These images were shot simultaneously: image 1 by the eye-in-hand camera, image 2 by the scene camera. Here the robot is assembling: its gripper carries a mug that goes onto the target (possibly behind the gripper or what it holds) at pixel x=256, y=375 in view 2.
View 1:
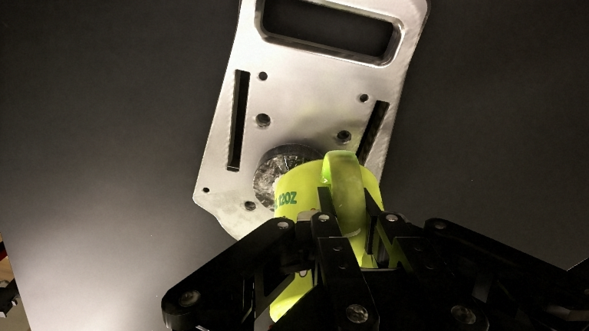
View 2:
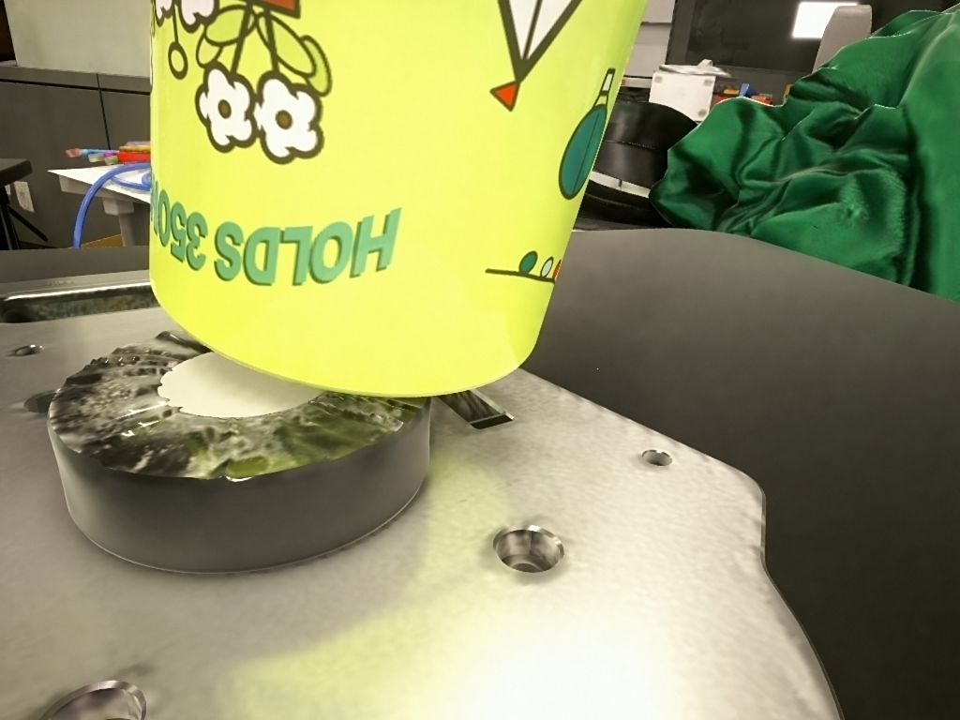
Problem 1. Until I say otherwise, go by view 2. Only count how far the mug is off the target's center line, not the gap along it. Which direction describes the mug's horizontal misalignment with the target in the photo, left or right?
Right
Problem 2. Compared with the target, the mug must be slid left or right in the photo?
Left
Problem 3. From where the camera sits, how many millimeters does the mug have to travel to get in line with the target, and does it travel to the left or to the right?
22 mm, to the left
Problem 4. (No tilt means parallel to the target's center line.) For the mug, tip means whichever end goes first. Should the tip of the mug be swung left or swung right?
It should be swung right.
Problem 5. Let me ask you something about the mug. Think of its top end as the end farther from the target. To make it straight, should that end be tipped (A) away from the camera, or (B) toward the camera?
A
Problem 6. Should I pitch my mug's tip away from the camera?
No.
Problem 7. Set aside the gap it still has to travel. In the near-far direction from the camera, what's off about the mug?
It's too far from the camera.
